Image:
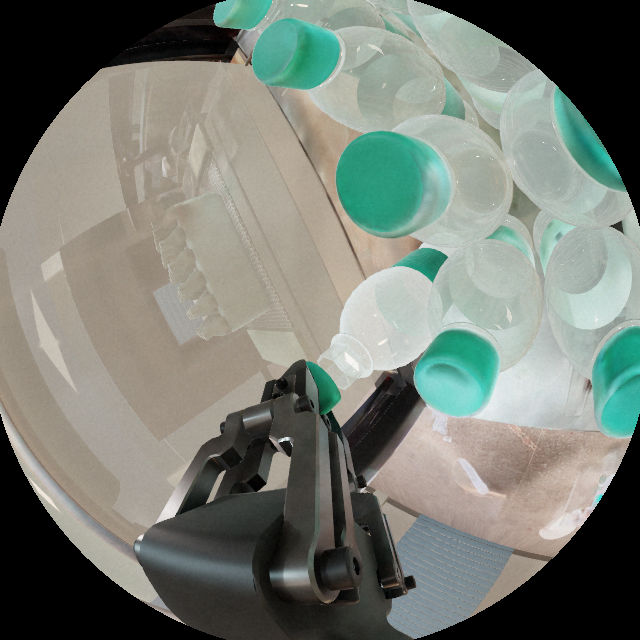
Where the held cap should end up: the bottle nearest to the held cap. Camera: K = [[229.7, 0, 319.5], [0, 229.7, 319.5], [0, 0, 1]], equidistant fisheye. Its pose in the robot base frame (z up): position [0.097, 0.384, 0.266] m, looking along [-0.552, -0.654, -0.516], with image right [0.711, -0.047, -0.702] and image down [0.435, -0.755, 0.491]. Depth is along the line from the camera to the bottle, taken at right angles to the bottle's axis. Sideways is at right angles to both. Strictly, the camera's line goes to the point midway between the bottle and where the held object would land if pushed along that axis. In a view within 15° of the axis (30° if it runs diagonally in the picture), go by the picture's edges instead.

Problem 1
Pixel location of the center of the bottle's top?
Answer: (332, 373)

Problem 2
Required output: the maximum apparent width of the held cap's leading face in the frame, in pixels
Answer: 52 px

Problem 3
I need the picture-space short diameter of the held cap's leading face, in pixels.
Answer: 18 px

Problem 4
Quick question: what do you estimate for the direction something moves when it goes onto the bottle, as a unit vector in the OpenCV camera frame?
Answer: [0.70, -0.49, 0.52]

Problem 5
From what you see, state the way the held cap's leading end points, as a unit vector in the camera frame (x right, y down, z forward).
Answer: [0.72, -0.49, 0.49]

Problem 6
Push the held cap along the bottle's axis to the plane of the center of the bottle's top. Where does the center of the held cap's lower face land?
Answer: (328, 376)

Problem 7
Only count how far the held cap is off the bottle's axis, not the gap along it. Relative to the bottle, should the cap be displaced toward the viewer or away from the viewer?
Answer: Toward the viewer

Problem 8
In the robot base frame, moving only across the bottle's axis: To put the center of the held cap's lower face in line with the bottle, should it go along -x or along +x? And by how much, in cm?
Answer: +x, 0.33 cm

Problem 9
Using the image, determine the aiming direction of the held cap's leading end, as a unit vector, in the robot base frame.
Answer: [0.03, 0.02, -1.00]

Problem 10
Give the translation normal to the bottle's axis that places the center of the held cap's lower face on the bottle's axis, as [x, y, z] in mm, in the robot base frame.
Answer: [3.3, 6.6, 0.0]

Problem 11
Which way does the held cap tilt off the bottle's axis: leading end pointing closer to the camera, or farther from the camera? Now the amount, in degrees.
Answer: Closer, 2°
